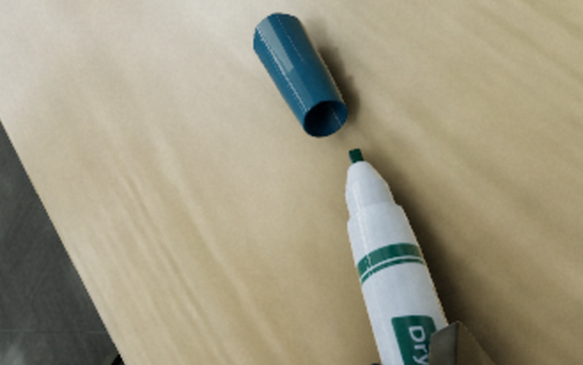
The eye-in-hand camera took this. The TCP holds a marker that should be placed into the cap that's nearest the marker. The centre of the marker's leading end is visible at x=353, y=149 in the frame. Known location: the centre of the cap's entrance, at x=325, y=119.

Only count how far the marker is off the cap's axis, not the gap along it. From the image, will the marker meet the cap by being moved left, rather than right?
Yes
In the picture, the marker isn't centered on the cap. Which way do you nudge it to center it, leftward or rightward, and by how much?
Leftward, 2.4 mm
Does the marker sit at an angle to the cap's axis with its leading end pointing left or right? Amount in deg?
10.1° right
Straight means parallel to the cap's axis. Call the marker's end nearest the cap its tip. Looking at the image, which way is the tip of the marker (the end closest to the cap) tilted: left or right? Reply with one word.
right
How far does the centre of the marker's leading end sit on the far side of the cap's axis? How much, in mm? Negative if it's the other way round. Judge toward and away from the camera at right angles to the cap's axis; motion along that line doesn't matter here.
2.6
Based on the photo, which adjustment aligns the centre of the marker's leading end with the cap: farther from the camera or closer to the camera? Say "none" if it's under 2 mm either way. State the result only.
closer
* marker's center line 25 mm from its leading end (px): x=376, y=223
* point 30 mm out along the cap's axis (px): x=370, y=198
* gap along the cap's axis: 11.9 mm
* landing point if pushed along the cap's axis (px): x=335, y=120
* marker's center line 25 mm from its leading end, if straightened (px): x=392, y=217
